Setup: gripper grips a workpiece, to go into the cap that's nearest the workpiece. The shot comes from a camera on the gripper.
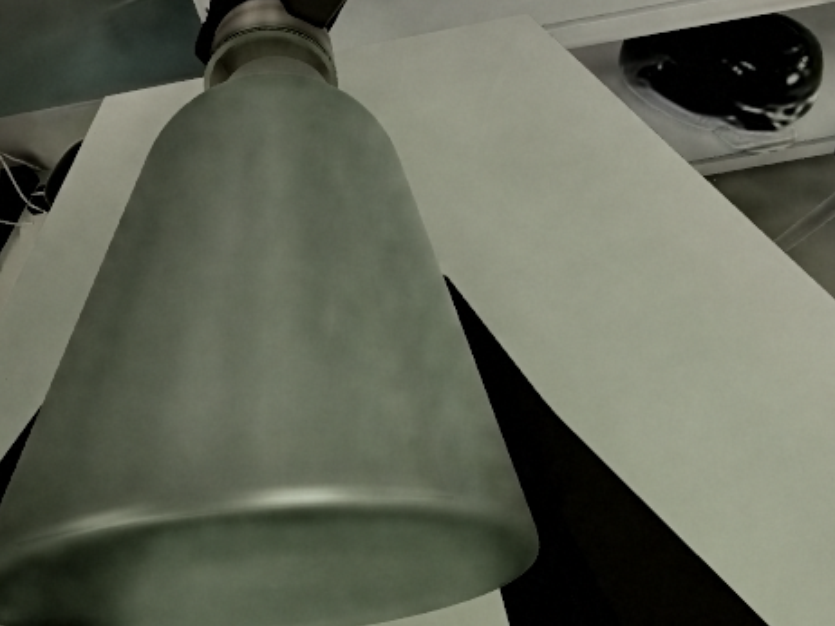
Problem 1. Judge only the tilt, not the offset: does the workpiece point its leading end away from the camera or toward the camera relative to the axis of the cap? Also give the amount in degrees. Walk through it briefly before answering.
Leading end at (277, 107)
50 mm back along its center line: (275, 201)
If it were straight, that would be at (274, 215)
The difference has a component of 13.3 px toward the camera
At about 2.22 px/mm, that's 13.3 / 2.22 = 6.0 mm
Its rear end leans asin(6.0 / 50) = 7° that way, so its leading end points away from the camera
Answer: away, 7 degrees

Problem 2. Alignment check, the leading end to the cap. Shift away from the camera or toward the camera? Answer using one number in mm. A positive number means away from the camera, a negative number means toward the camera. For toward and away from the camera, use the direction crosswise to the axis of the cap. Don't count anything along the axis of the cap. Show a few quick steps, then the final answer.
Leading end at (277, 107), cap at (271, 90)
Gap along the axis ≈ 6.8 mm
Pushed straight in, it lands at (277, 96)
Its miss has a component of 5.9 px away from the camera
Scale that way ≈ 2.08 px/mm
Offset = 5.9 / 2.08 = 2.8 mm
Answer: -2.8

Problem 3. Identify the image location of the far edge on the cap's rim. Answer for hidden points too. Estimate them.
(270, 135)

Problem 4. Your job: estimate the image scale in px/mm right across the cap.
2.6

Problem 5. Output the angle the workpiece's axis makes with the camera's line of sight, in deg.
32 degrees

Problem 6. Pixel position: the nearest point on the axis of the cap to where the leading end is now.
(271, 100)
